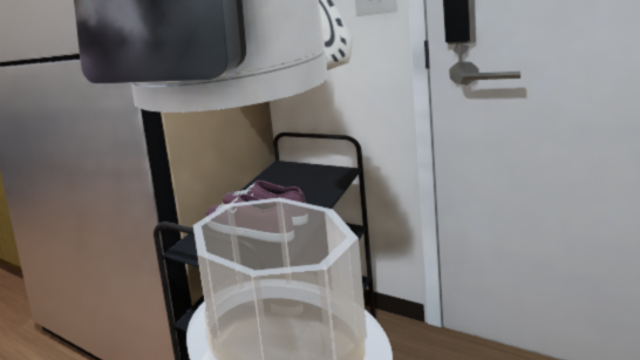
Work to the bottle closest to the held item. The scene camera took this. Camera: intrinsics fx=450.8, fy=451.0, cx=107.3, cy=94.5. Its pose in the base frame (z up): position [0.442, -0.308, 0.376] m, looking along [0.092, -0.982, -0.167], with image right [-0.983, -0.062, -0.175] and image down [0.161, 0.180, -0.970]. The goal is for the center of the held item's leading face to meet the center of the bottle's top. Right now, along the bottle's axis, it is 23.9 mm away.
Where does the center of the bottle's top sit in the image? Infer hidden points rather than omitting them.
(268, 230)
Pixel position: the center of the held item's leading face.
(225, 88)
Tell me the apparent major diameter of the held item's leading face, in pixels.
194 px
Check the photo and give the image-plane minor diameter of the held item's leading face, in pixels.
38 px
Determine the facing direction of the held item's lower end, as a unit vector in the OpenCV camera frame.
[0.19, 0.97, 0.17]
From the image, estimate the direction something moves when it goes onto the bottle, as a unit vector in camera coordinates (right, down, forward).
[0.17, 0.97, 0.17]
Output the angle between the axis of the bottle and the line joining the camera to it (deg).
61.8°
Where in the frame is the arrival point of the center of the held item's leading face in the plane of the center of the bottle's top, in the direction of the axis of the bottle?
(243, 220)
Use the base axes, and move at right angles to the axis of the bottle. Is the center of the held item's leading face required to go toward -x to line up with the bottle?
yes
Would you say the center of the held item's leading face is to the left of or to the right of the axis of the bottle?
left
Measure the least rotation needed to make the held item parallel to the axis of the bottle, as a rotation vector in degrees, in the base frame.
[0, -1, 0]
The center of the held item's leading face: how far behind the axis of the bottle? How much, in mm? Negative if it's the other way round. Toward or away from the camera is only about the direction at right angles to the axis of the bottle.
4.1
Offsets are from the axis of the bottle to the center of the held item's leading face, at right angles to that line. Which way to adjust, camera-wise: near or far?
Near.
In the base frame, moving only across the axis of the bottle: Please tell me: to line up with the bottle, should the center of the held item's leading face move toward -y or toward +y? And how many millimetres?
+y, 4.7 mm
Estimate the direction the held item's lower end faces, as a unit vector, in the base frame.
[-0.01, 0.00, -1.00]
